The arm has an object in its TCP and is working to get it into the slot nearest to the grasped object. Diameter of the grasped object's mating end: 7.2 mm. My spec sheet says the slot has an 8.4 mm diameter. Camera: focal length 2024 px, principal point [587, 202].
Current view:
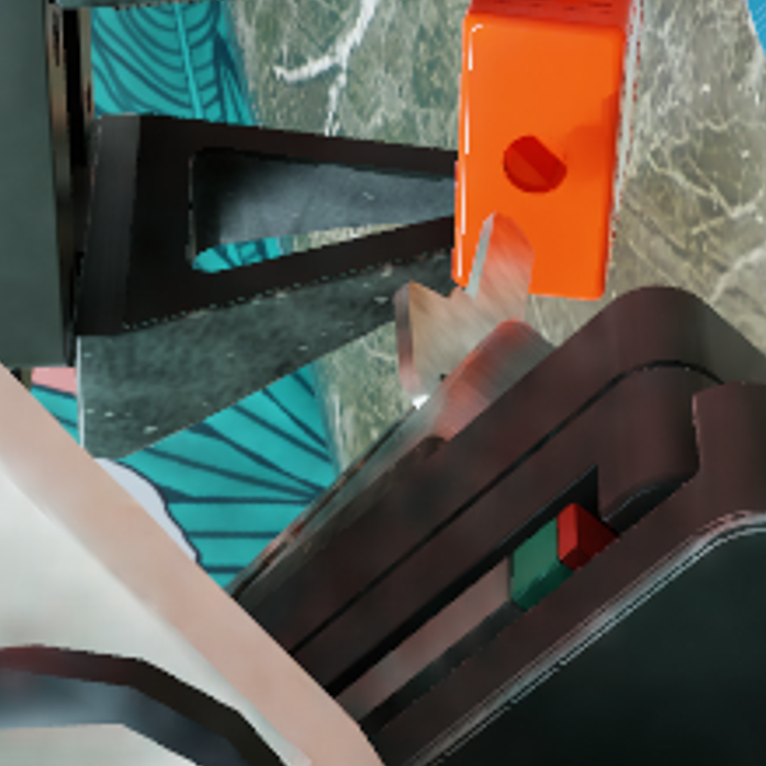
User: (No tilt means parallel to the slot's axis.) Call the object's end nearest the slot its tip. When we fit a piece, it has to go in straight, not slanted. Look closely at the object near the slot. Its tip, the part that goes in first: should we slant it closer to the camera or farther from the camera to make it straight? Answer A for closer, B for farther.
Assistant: A

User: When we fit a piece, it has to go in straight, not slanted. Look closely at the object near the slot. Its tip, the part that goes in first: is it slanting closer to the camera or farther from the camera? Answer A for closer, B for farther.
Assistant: B

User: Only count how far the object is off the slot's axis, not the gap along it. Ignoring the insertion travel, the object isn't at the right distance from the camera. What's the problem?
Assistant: It's too far from the camera.

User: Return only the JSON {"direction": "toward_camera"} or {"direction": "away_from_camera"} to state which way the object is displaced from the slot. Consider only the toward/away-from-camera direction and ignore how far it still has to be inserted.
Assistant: {"direction": "away_from_camera"}

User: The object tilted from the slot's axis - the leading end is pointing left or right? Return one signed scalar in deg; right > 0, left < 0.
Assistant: -1.0
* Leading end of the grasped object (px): [511, 228]
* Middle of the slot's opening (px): [535, 164]
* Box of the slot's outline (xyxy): [502, 134, 568, 194]
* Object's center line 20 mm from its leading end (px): [496, 294]
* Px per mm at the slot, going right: 8.0
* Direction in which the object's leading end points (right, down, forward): [0.05, -0.36, 0.93]
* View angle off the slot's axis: 28.0 degrees
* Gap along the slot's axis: 11.5 mm
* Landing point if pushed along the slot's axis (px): [523, 185]
